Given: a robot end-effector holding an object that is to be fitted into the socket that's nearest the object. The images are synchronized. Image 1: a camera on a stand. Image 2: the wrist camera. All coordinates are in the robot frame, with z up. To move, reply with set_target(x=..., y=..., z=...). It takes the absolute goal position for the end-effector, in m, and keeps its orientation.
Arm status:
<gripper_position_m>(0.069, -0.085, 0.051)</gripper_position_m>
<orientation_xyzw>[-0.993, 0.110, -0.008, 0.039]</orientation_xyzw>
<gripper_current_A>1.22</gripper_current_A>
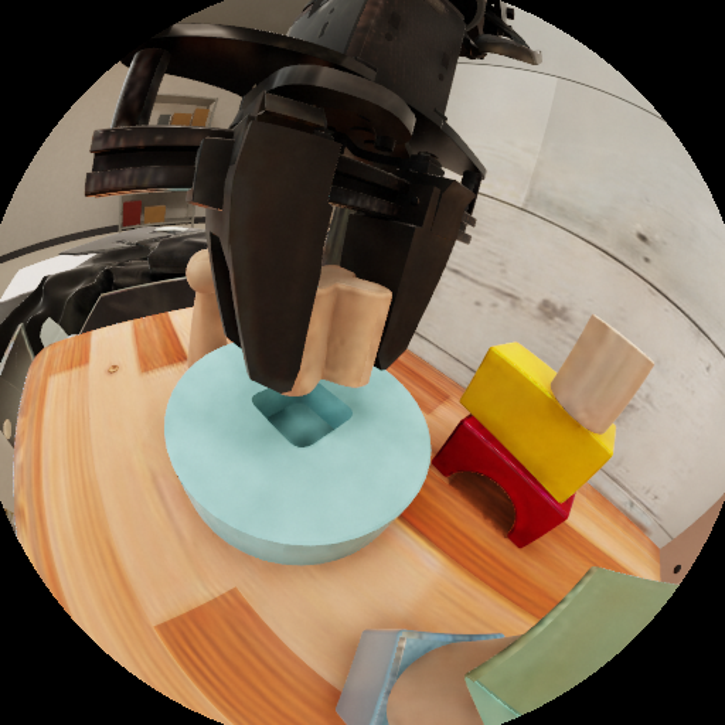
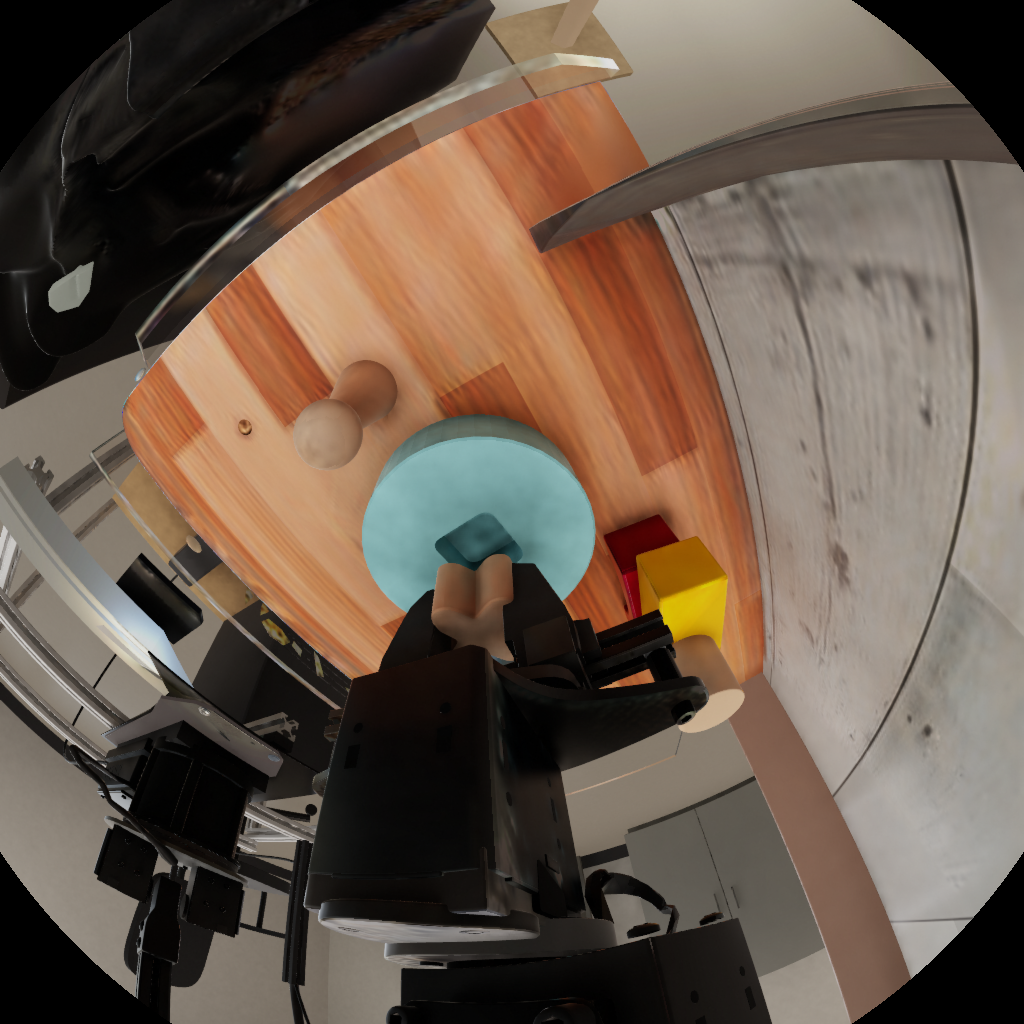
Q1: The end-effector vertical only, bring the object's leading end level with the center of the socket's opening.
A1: set_target(x=0.069, y=-0.085, z=0.031)

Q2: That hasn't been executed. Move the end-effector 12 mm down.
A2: set_target(x=0.069, y=-0.085, z=0.039)

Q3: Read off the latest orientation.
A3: [-0.993, 0.110, -0.008, 0.039]
